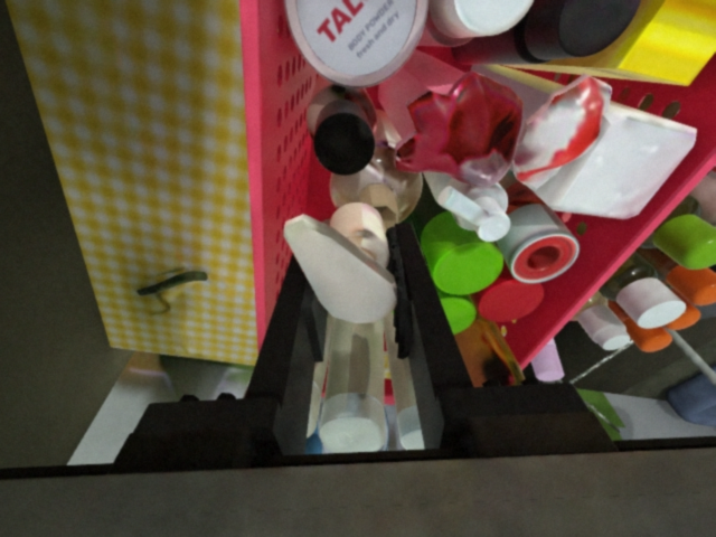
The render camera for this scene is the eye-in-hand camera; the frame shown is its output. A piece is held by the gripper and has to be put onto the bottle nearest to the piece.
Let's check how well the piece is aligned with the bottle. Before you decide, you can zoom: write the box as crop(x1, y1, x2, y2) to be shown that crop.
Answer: crop(260, 100, 470, 310)
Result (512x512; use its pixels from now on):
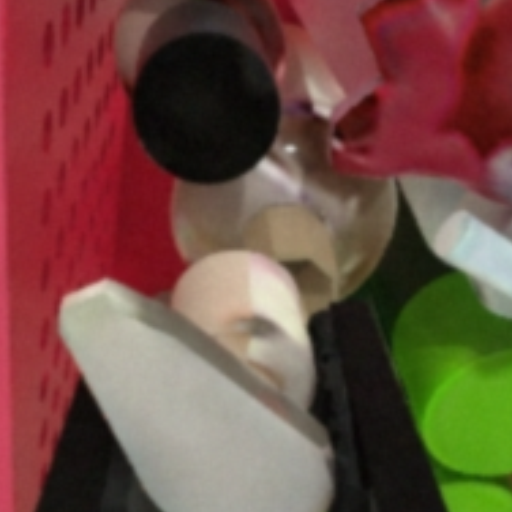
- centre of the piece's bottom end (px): (235, 308)
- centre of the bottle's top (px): (293, 293)
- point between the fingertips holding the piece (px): (237, 380)
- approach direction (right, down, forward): [-0.04, -0.65, 0.76]
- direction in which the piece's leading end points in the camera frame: [-0.04, -0.66, 0.75]
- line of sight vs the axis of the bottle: 32.3°
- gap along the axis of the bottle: 16.9 mm
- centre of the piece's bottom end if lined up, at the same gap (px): (301, 340)
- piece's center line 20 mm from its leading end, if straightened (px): (239, 375)
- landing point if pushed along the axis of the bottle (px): (232, 261)

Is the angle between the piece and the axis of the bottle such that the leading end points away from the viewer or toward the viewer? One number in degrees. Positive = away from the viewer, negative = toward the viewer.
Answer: -0.5

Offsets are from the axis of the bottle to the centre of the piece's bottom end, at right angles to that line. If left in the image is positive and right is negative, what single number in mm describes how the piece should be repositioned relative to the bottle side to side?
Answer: -11.4 mm

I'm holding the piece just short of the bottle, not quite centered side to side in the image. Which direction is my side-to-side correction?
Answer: Rightward.

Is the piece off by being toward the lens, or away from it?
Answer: Toward the lens, 9.1 mm.

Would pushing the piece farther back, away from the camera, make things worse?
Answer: No
